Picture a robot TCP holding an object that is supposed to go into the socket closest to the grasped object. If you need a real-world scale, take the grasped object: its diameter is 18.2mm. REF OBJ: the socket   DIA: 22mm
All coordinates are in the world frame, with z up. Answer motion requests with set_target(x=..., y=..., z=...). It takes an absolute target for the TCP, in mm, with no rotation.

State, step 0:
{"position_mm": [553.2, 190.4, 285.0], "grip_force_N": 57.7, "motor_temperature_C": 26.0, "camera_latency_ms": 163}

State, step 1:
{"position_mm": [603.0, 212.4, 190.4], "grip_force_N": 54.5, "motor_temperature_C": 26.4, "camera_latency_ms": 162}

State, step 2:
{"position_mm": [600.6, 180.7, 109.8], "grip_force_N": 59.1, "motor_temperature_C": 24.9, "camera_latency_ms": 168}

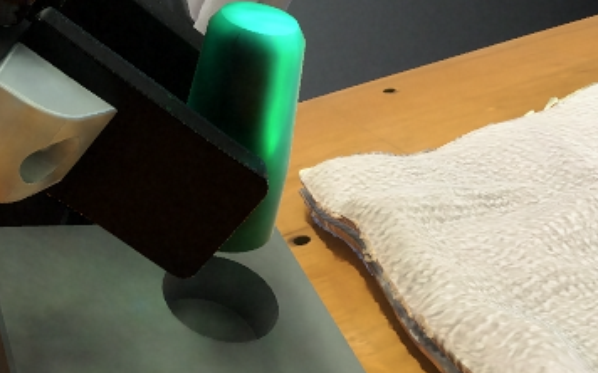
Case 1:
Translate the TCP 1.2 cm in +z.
set_target(x=600.6, y=180.7, z=121.8)
